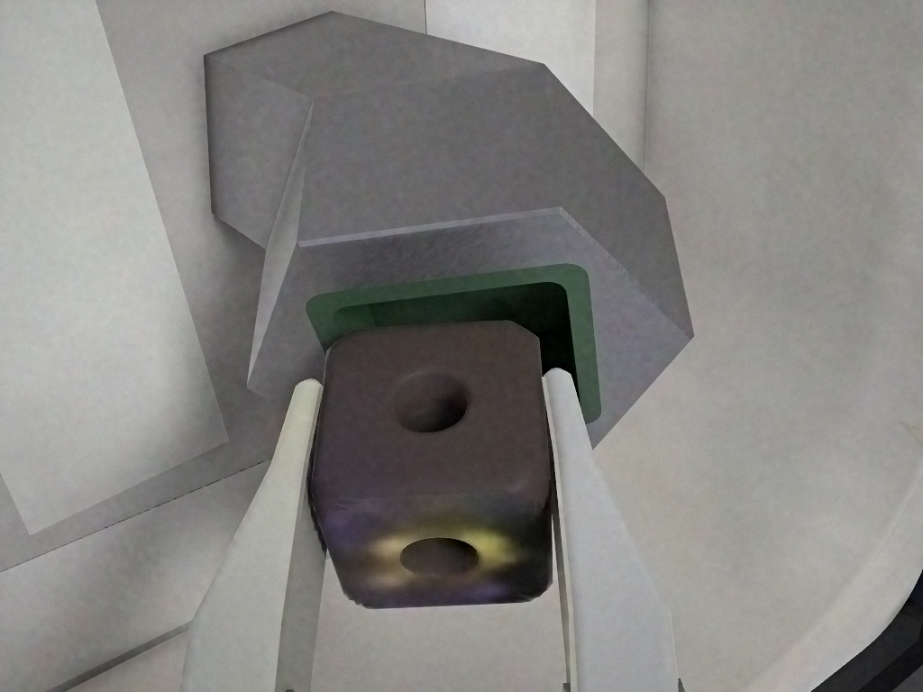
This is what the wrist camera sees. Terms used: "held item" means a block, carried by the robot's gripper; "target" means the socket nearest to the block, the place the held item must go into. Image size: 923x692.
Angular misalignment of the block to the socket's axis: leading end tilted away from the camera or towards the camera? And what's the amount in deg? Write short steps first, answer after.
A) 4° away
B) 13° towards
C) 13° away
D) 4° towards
If it were straight, the block would be seen about 54° from end-on
It's seen about 50° from end-on
Its back end leans 54 - 50 = 4° towards the camera, so its leading end points away from the camera
Answer: A

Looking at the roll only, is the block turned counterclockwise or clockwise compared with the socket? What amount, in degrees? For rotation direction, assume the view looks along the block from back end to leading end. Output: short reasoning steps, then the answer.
Across its leading end, its midline runs from (345, 389) to (537, 379)
Matched to the socket, that would run from (347, 394) to (536, 373)
So it's rolled about 5° clockwise
Answer: clockwise, 5°

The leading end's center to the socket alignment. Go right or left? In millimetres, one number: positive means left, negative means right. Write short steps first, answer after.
Leading end at (441, 384), socket at (464, 365)
Gap along the axis ≈ 1.8 mm
Pushed straight in, it lands at (441, 376)
Its miss has a component of 23.4 px left
Scale that way ≈ 5.74 px/mm
Offset = 23.4 / 5.74 = 4.1 mm
Answer: -4.1

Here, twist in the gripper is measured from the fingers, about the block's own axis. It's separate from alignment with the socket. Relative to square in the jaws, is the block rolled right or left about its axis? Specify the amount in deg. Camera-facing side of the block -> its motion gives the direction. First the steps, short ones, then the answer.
Across its leading end, its midline runs from (345, 389) to (537, 379)
Square in the fingers, that would run from (345, 388) to (537, 379)
So it's rolled about 1° left
Answer: left, 1°

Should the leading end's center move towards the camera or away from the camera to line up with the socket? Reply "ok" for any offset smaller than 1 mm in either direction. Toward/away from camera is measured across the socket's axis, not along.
towards
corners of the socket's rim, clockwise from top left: (328, 308), (565, 279), (581, 414), (382, 435)
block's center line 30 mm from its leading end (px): (439, 534)
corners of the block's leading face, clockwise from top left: (328, 324), (535, 312), (539, 436), (360, 446)
